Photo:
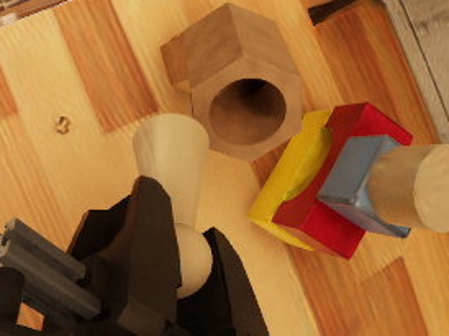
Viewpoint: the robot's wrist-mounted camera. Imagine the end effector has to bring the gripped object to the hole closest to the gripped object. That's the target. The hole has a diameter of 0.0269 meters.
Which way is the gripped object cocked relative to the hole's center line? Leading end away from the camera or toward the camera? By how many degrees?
Toward, 4.6°
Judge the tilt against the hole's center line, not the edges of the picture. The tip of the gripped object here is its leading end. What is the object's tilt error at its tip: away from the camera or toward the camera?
The tip is off by 4.6° toward the camera.
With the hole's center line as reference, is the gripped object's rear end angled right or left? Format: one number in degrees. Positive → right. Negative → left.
-1.0
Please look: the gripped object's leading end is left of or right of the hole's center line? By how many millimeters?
Left, 26.6 mm
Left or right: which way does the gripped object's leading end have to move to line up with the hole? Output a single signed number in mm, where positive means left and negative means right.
-26.6
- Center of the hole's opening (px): (247, 112)
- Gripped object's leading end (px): (170, 143)
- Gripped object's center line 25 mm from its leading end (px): (171, 197)
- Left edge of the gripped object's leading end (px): (132, 148)
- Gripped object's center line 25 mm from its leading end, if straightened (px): (172, 192)
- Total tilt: 4.7°
